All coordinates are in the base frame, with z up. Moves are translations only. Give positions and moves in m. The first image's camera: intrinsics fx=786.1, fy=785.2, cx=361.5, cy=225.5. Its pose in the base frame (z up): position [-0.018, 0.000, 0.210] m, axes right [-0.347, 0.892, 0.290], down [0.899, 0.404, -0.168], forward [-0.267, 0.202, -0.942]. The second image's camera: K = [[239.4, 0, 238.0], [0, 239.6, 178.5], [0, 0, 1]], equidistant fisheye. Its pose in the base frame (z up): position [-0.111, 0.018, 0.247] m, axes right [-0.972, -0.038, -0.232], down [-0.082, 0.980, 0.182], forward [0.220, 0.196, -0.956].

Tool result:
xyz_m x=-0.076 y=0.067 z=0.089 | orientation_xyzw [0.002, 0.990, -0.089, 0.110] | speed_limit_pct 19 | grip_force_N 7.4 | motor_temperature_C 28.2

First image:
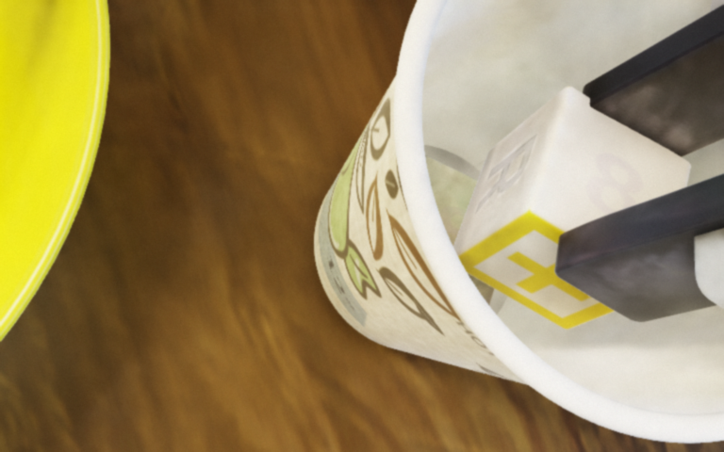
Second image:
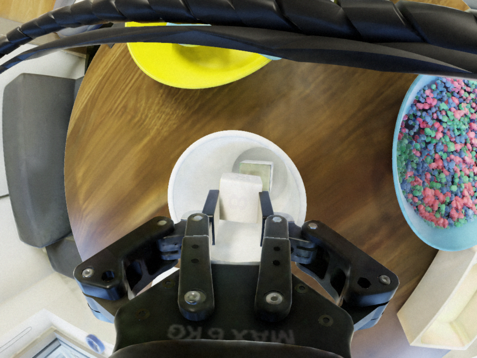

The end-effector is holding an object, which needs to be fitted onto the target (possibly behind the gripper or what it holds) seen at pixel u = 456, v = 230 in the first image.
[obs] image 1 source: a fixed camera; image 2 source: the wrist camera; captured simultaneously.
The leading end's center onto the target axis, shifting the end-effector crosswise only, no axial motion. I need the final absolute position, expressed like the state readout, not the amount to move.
x=-0.082 y=0.063 z=0.089

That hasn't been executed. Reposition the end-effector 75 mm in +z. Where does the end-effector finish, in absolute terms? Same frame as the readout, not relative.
x=-0.076 y=0.067 z=0.164
